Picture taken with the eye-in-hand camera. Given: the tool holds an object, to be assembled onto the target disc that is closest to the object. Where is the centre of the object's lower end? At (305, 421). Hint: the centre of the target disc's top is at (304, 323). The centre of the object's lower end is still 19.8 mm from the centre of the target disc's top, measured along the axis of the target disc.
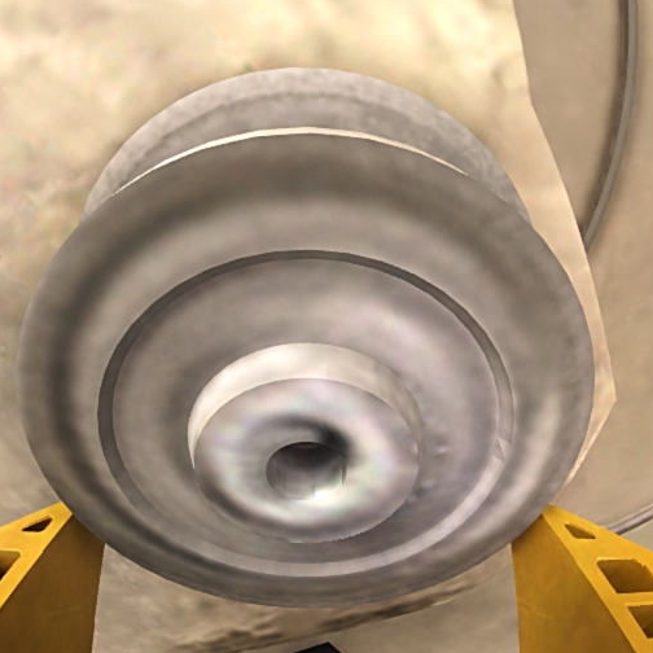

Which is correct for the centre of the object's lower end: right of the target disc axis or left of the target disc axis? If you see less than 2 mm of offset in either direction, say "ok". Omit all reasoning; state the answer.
ok

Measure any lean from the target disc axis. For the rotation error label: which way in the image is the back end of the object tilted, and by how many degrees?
Right, 1.6°

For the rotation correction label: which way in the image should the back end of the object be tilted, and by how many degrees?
Left, 1.6°

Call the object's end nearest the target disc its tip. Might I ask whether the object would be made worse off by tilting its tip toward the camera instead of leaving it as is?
Yes

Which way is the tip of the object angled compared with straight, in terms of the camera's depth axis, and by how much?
Toward the camera, 5.2°

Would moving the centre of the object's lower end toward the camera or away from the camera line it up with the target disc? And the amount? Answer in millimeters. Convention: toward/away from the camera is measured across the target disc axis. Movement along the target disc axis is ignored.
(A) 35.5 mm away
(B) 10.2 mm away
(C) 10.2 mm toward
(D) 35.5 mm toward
C
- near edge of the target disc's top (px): (308, 81)
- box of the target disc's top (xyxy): [77, 83, 533, 500]
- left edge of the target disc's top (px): (80, 327)
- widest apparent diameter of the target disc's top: 457 px
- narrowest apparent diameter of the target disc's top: 415 px
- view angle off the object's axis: 38.0 deg
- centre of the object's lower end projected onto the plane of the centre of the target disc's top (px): (307, 369)
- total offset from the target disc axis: 10.2 mm
